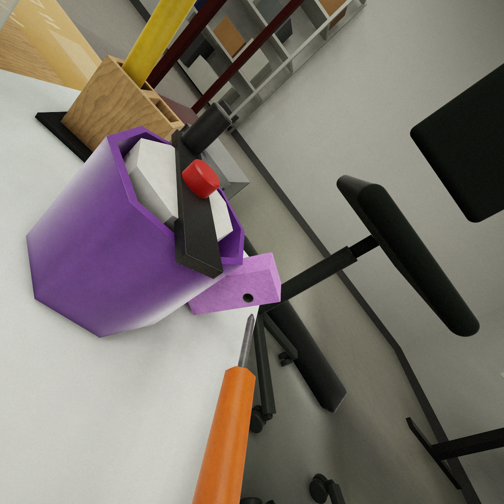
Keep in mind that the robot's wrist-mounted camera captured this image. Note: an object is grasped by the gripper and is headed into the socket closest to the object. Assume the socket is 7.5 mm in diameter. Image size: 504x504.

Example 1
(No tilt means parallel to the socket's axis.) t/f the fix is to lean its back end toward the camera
true
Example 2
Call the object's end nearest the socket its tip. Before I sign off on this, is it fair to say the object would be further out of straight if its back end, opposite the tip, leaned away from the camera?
Yes
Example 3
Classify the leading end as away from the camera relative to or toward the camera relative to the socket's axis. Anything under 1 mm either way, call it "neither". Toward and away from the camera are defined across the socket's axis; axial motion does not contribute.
away
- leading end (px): (252, 314)
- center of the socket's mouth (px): (248, 298)
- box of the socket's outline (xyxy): [243, 293, 253, 302]
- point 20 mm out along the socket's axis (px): (243, 316)
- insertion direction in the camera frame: [0.16, -0.36, 0.92]
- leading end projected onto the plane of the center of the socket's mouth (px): (253, 304)
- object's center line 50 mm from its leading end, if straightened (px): (239, 380)
